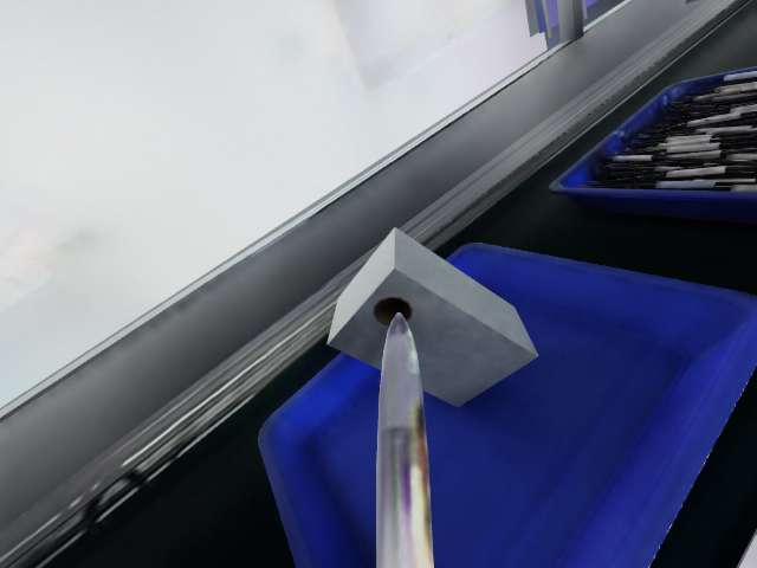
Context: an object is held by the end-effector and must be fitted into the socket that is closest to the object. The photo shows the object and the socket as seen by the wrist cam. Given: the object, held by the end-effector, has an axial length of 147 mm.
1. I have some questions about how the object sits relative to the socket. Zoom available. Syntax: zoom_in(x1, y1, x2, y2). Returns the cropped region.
zoom_in(330, 240, 500, 410)
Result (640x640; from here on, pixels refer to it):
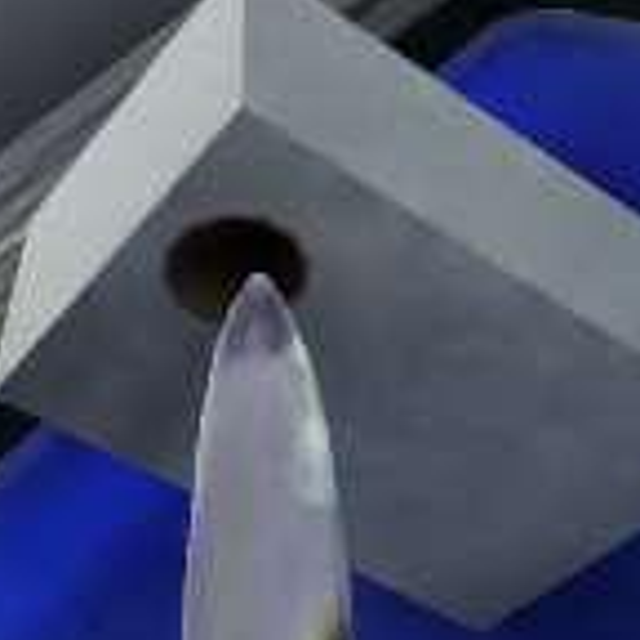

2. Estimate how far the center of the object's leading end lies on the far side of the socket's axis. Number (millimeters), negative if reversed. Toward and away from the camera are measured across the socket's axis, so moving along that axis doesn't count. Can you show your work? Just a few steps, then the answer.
Leading end at [258, 279], socket at [236, 271]
Gap along the axis ≈ 3.3 mm
Pushed straight in, it lands at [258, 261]
Its miss has a component of 10.7 px to the near side
Scale that way ≈ 6.14 px/mm
Offset = 10.7 / 6.14 = 1.7 mm
Answer: -1.7

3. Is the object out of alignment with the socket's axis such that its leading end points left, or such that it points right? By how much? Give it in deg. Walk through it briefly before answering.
Leading end at [258, 279]
30 mm back along its center line: [263, 463]
If it were straight, that would be at [260, 481]
The difference has a component of 2.2 px right
At about 10.11 px/mm, that's 2.2 / 10.11 = 0.2 mm
Its back end leans asin(0.2 / 30) = 0° that way
Answer: 0 degrees

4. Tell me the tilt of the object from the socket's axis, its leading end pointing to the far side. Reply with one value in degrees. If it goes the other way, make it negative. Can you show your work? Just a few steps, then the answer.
Leading end at [258, 279]
30 mm back along its center line: [263, 463]
If it were straight, that would be at [260, 481]
The difference has a component of 17.2 px to the near side
At about 6.61 px/mm, that's 17.2 / 6.61 = 2.6 mm
Its back end leans asin(2.6 / 30) = 5° that way, so its leading end points to the far side
Answer: 5
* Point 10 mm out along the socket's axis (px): [235, 328]
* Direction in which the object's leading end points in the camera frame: [0.04, -0.51, 0.86]
